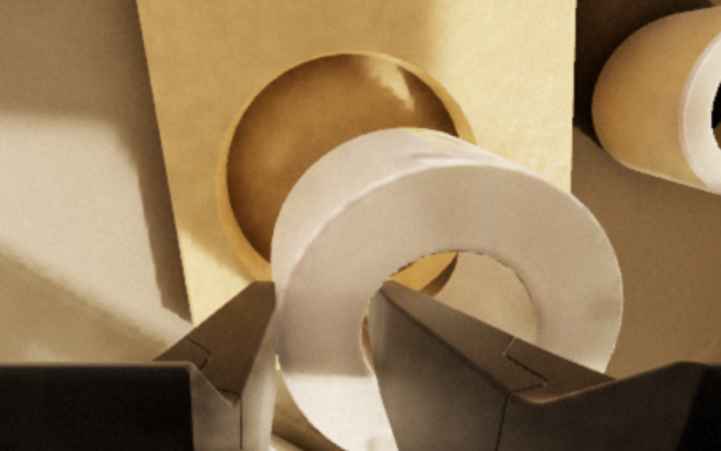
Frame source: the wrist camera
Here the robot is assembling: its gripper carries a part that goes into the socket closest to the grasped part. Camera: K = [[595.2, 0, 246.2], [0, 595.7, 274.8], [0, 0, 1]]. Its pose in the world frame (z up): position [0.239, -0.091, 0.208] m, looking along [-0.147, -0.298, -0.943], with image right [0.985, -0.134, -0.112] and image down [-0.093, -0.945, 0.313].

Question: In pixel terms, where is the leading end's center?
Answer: [395, 255]

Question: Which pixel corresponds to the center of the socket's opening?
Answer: [344, 190]

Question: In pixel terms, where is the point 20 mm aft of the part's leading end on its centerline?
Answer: [416, 286]

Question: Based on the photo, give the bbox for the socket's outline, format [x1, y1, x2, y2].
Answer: [215, 50, 481, 312]

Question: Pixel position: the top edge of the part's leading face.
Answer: [407, 127]

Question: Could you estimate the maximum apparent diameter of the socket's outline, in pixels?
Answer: 268 px

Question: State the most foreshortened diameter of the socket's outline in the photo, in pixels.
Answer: 258 px

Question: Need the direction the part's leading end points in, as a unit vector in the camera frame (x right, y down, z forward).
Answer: [0.02, -0.36, 0.93]

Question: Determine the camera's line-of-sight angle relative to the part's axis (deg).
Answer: 23°

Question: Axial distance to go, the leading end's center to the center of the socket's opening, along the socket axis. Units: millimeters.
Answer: Unclear from nearly end-on: about 0 to 10 mm. A side view would help.

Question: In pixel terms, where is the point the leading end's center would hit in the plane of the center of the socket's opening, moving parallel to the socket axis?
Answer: [392, 247]

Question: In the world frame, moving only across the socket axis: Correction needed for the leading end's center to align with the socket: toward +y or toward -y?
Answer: +y

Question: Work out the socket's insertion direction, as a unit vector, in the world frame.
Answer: [0.00, 0.00, -1.00]

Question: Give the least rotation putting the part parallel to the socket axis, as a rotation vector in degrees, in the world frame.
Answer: [-3, -5, 0]

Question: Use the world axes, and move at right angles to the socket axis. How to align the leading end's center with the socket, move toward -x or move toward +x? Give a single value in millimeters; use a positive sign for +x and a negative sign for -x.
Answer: -11

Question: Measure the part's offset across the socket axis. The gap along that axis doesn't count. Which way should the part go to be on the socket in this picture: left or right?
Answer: left

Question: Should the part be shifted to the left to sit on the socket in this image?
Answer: Yes

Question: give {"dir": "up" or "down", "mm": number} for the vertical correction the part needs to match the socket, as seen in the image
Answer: {"dir": "up", "mm": 14}

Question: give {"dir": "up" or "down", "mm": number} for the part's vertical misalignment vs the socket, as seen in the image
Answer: {"dir": "down", "mm": 14}

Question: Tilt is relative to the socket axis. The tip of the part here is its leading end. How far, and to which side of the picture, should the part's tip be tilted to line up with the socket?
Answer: 5° to the right
